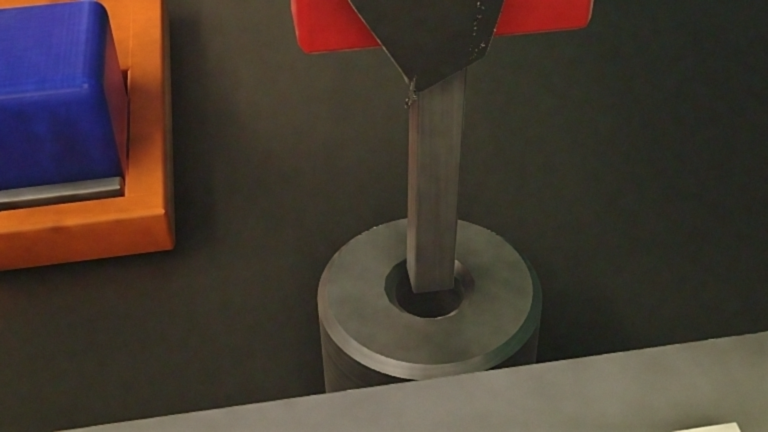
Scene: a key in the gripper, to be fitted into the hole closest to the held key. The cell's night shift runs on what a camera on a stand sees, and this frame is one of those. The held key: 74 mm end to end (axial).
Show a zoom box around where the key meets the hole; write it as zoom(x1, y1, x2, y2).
zoom(330, 170, 530, 370)
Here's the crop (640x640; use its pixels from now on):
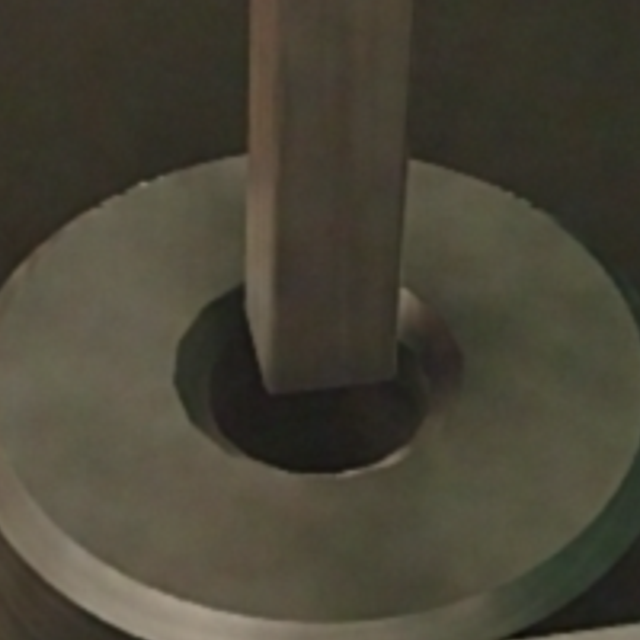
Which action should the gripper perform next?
It's lined up and straight, so guide it straight in.
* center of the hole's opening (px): [318, 369]
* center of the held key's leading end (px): [319, 346]
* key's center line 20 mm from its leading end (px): [329, 102]
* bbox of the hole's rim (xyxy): [184, 276, 452, 468]
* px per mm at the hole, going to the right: 16.4
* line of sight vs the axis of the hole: 44°
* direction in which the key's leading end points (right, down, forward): [0.00, 0.73, 0.68]
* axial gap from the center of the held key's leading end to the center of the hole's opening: 1.2 mm
